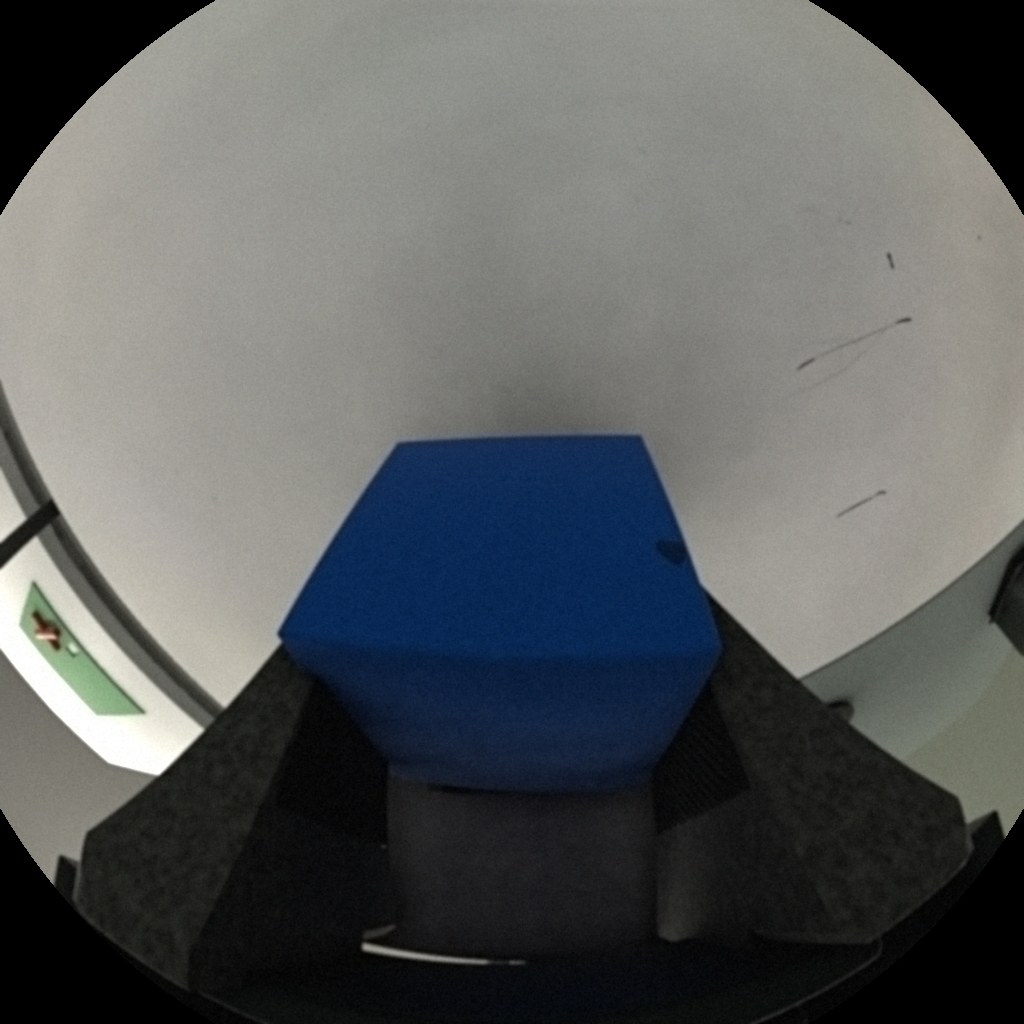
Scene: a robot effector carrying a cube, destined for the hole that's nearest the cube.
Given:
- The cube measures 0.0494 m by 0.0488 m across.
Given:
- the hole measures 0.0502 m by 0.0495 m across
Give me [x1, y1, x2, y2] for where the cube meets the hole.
[220, 434, 810, 1024]
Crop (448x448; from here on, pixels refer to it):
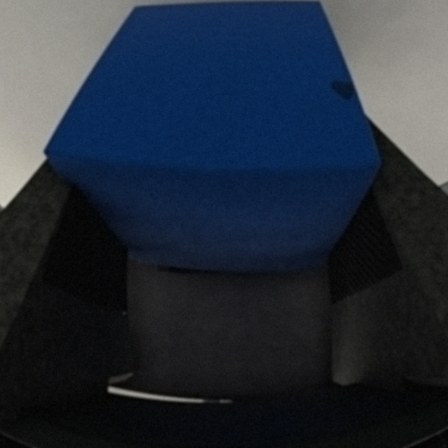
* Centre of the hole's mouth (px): (237, 207)
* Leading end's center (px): (229, 193)
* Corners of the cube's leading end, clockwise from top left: (166, 130), (304, 131), (318, 270), (132, 261)
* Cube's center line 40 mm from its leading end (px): (218, 94)
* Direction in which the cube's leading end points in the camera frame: [0.07, 0.81, 0.58]
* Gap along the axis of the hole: 16 mm
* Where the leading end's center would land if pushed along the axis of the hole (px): (232, 220)

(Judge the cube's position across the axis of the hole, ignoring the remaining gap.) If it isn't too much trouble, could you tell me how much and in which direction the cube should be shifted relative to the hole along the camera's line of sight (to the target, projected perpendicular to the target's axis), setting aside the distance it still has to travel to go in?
5 mm away from the camera

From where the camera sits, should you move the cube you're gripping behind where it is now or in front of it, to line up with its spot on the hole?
Behind

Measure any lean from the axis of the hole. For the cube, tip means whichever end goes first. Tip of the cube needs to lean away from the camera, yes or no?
No

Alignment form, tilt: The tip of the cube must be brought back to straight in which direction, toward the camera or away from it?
The tip must be brought back 6° toward the camera.

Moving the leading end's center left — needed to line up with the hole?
No

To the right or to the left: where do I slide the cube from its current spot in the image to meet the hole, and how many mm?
To the right, 2 mm

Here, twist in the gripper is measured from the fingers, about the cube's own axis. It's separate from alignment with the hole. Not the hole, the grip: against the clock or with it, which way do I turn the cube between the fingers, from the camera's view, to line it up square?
against

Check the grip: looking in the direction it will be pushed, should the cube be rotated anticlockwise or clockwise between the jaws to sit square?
It should be rotated anticlockwise between the jaws.

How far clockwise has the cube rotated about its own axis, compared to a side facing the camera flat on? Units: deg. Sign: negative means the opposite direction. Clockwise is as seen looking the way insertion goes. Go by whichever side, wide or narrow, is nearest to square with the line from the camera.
9

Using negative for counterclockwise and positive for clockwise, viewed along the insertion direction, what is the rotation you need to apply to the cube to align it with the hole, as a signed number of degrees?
-4°
